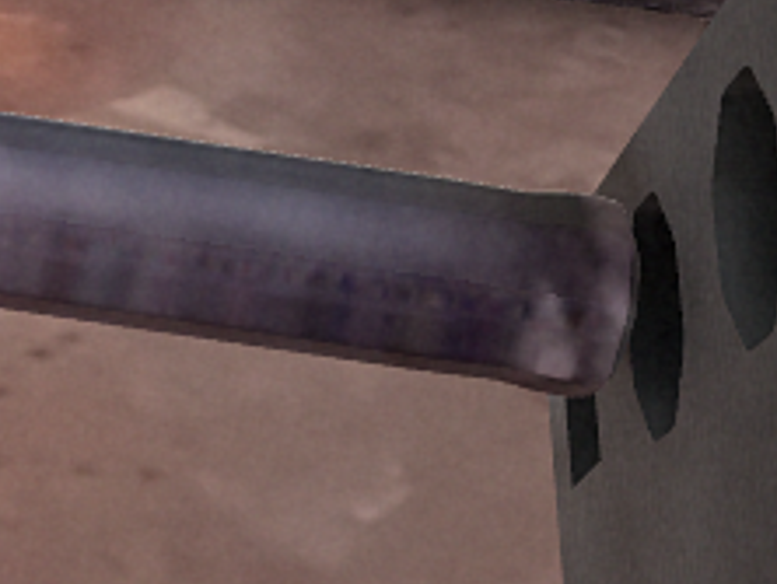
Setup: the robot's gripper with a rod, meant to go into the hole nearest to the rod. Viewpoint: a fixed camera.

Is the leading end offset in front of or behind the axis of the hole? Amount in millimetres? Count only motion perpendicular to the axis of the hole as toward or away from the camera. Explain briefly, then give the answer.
Leading end at [621, 302], hole at [653, 316]
Gap along the axis ≈ 3.2 mm
Pushed straight in, it lands at [673, 301]
Its miss has a component of 19.8 px toward the viewer
Scale that way ≈ 3.57 px/mm
Offset = 19.8 / 3.57 = 5.5 mm
Final answer: In front, 5.5 mm

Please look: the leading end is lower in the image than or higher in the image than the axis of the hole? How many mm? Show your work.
Leading end at [621, 302], hole at [653, 316]
Gap along the axis ≈ 3.2 mm
Pushed straight in, it lands at [673, 301]
Its miss has a component of 14.9 px toward the top of the picture
Scale that way ≈ 15.5 px/mm
Offset = 14.9 / 15.5 = 1.0 mm
Final answer: Higher, 1.0 mm

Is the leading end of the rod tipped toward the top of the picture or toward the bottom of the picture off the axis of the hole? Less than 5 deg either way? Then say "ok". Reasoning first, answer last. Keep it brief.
Leading end at [621, 302]
30 mm back along its center line: [155, 233]
If it were straight, that would be at [150, 314]
The difference has a component of 80.0 px toward the top of the picture
At about 15.69 px/mm, that's 80.0 / 15.69 = 5.1 mm
Its tail end leans asin(5.1 / 30) = 10° that way, so its leading end points toward the bottom of the picture
Final answer: Down

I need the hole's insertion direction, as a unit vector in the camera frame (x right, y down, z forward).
[1.00, -0.03, -0.01]

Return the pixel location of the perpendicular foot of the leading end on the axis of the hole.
[604, 317]

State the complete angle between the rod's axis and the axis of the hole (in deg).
10 deg
